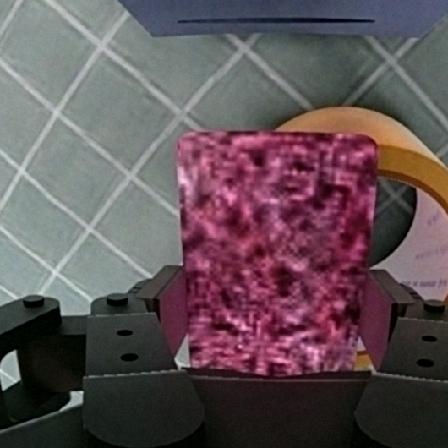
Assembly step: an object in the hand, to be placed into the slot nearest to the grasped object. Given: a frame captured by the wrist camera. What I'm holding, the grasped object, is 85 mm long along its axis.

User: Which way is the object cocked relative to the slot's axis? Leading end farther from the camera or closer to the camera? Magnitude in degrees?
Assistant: 13° closer
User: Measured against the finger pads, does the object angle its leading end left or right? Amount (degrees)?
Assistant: 0°
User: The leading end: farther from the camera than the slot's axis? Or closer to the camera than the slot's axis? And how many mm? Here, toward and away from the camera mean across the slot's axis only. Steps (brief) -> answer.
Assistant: Leading end at x=278, y=131, slot at x=276, y=20
Gap along the axis ≈ 32.4 mm
Pushed straight in, it lands at x=276, y=17
Its miss has a component of 3.0 px closer to the camera
Scale that way ≈ 1.15 px/mm
Offset = 3.0 / 1.15 = 2.6 mm
Answer: 2.6 mm closer
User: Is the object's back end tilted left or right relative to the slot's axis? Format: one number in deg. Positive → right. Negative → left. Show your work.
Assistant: Leading end at x=278, y=131
50 mm back along its center line: x=274, y=296
If it were straight, that would be at x=277, y=312
The difference has a component of 3.1 px left
At about 3.41 px/mm, that's 3.1 / 3.41 = 0.9 mm
Its back end leans asin(0.9 / 50) = 1° that way, so its leading end points right
Answer: -1
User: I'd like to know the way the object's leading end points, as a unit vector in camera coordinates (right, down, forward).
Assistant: [0.00, -0.95, -0.30]
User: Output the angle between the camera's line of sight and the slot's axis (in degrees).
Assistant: 71
